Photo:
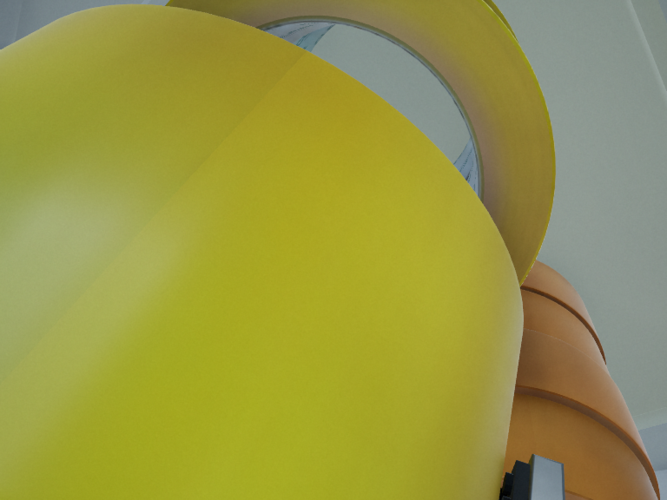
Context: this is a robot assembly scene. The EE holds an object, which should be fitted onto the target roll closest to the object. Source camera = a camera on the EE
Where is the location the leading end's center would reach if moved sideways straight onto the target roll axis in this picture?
x=279, y=235

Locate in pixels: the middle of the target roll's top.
x=316, y=192

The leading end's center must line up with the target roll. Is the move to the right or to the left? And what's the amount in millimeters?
Right, 9.7 mm

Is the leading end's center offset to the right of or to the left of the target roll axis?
Left

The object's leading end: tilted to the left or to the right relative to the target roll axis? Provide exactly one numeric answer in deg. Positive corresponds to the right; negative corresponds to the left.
8.6

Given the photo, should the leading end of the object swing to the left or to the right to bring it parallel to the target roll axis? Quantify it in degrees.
Left, 8.6°

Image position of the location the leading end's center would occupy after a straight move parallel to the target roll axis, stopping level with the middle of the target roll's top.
x=283, y=232

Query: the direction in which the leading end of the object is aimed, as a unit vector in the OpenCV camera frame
[0.36, -0.68, 0.64]

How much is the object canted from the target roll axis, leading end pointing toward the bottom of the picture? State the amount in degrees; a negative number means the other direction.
-20.8

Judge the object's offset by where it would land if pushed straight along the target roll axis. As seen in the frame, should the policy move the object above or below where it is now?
Above

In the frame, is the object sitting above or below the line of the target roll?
Below

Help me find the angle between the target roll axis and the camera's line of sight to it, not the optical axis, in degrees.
23.3°

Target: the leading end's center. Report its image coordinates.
x=241, y=282

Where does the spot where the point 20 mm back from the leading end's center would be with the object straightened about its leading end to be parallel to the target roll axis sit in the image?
x=200, y=329

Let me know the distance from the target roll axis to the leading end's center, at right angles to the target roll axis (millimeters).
15.8 mm
